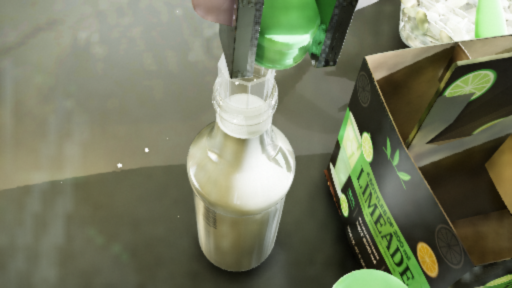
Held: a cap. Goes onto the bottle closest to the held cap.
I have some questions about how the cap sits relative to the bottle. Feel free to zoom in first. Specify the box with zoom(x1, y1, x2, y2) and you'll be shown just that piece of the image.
zoom(170, 0, 330, 160)
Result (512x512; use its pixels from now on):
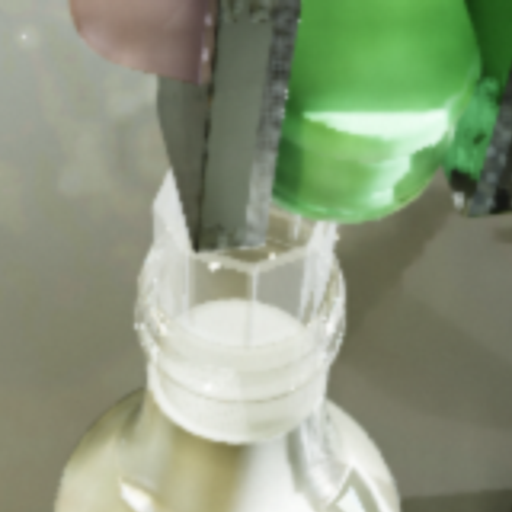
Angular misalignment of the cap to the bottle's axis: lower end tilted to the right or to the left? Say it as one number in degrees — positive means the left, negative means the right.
+6
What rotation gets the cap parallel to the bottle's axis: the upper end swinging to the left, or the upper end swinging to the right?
Left
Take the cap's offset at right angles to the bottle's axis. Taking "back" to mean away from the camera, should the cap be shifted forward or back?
forward
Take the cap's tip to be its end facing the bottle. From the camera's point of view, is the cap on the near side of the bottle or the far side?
The far side.
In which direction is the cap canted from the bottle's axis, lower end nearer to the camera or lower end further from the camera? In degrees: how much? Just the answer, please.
Further, 12°
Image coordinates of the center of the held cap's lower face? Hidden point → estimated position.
(332, 123)
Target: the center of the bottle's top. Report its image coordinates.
(246, 202)
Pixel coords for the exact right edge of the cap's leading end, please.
(444, 140)
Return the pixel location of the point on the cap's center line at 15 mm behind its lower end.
(358, 41)
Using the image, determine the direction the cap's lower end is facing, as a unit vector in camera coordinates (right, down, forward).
[-0.14, 0.35, 0.93]
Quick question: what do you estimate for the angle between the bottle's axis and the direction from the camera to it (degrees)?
42°
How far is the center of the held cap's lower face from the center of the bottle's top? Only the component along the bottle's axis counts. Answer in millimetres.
4.7 mm
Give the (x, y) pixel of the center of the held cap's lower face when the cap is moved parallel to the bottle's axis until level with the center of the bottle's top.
(328, 154)
